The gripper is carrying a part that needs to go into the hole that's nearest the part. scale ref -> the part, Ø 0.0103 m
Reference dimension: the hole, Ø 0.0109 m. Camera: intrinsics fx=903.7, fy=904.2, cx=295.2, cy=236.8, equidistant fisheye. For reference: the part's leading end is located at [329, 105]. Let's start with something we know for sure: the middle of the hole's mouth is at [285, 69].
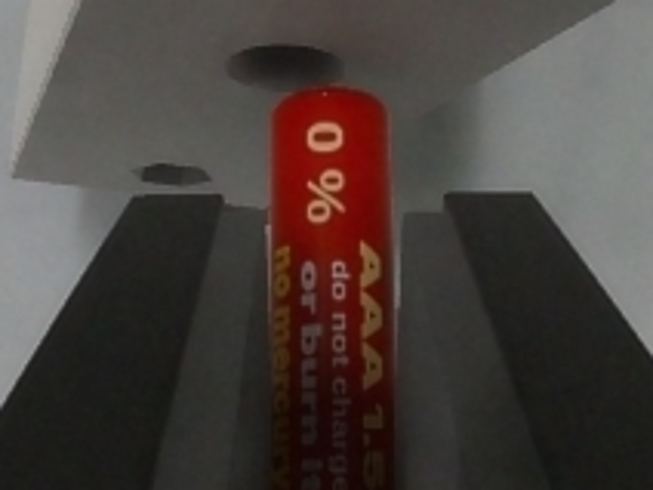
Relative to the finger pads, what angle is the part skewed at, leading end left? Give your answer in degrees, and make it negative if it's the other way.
0
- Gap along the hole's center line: 3 mm
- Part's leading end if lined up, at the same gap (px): [284, 105]
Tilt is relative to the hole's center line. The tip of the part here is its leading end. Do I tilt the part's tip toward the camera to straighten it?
Yes.
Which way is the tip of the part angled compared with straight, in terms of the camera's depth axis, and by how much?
Away from the camera, 4°
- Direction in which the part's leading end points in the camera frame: [0.00, -0.96, 0.28]
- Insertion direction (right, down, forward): [0.02, -0.98, 0.21]
